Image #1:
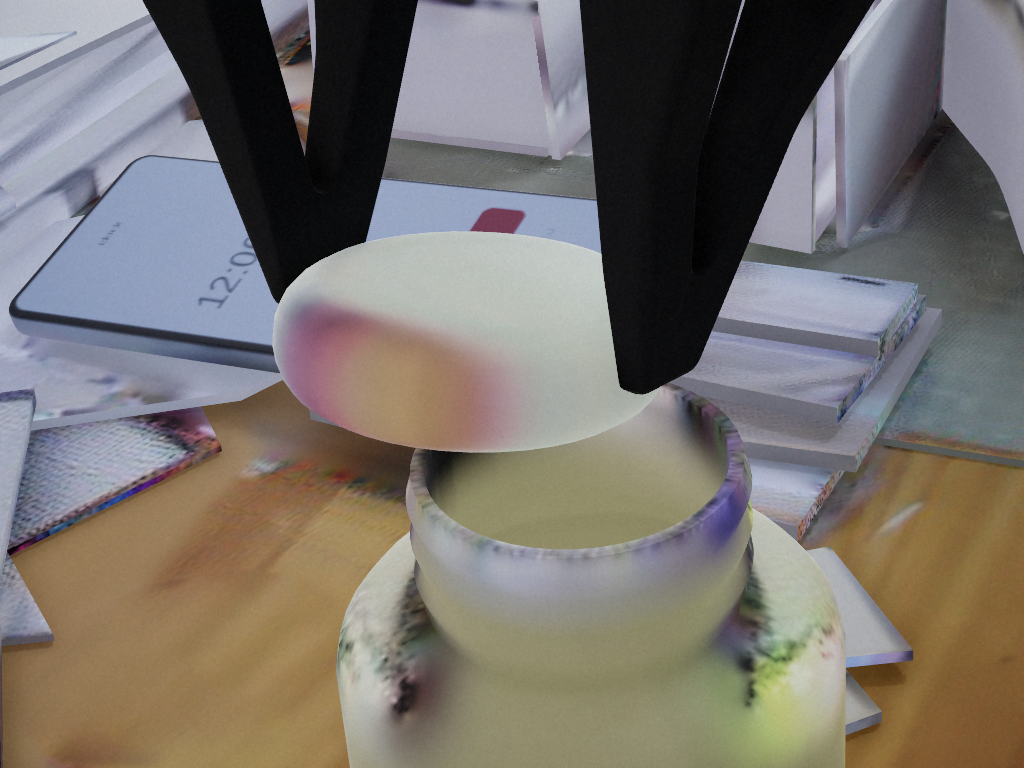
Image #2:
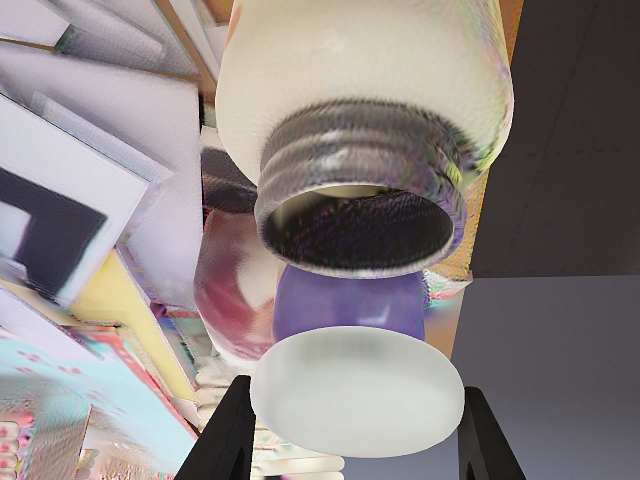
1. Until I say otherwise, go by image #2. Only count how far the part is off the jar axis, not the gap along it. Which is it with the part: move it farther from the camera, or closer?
Move it closer to the camera, 23.4 mm.

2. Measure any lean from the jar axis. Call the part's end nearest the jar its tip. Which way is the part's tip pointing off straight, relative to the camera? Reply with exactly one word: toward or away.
away

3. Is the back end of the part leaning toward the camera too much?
Yes

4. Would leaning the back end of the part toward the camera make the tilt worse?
Yes
